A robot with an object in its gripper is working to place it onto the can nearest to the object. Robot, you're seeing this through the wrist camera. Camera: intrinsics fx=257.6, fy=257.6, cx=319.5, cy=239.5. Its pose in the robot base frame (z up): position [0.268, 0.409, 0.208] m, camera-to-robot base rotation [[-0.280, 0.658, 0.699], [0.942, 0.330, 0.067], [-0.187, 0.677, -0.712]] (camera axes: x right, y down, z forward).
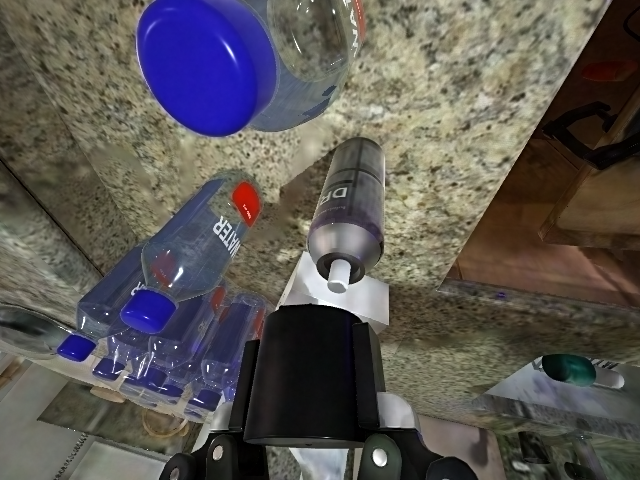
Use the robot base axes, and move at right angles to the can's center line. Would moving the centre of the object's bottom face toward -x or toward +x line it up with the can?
-x
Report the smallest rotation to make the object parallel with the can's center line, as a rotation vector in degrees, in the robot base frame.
[10, -2, 0]
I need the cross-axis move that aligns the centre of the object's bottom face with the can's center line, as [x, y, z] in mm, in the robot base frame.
[-6.1, 7.2, 0.0]
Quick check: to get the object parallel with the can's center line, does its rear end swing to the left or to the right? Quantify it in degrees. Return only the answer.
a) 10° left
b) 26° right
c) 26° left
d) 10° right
a
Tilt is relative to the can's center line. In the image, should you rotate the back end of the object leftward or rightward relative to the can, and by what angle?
Leftward, 10°
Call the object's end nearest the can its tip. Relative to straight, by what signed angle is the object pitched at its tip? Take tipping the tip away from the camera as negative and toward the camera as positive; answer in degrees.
+4°
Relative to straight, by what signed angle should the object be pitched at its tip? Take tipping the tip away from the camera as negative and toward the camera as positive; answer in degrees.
-4°
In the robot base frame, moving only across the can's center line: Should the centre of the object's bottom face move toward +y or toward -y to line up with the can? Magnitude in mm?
7.2 mm +y
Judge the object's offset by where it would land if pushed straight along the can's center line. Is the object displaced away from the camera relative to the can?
Yes
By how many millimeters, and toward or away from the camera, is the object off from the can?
4.6 mm away from the camera.
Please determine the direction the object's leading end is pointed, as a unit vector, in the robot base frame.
[-0.03, -0.18, -0.98]
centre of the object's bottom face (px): (313, 327)
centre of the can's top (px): (337, 288)
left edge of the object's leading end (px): (263, 325)
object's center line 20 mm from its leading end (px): (312, 369)
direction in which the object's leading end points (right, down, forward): [0.02, -0.75, 0.67]
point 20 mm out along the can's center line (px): (331, 319)
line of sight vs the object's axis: 67°
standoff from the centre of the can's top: 24.1 mm
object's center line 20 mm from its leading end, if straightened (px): (304, 367)
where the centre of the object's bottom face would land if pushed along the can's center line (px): (322, 289)
